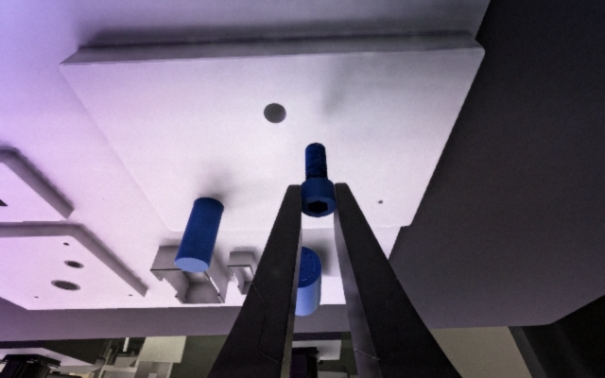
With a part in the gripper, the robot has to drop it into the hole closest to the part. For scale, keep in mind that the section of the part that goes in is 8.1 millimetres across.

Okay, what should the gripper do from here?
Tilt the part's back end 3 degrees towards the camera, pivoting on its leading end. Shift the part 16 mm left and 8 mm towards the camera. Then guide it straight in.

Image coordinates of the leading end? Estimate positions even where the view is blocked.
(315, 149)

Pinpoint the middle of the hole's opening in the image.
(275, 113)

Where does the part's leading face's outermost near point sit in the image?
(316, 141)

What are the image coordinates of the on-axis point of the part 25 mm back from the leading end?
(317, 199)

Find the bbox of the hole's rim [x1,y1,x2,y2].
[264, 103, 285, 122]

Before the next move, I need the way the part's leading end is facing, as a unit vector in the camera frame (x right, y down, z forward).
[-0.01, -0.77, 0.64]

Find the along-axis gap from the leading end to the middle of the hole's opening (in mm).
12 mm

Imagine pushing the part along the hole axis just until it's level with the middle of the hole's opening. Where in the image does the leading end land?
(314, 131)

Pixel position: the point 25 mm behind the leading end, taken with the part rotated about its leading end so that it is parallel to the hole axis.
(317, 196)

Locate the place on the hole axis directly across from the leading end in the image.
(273, 131)
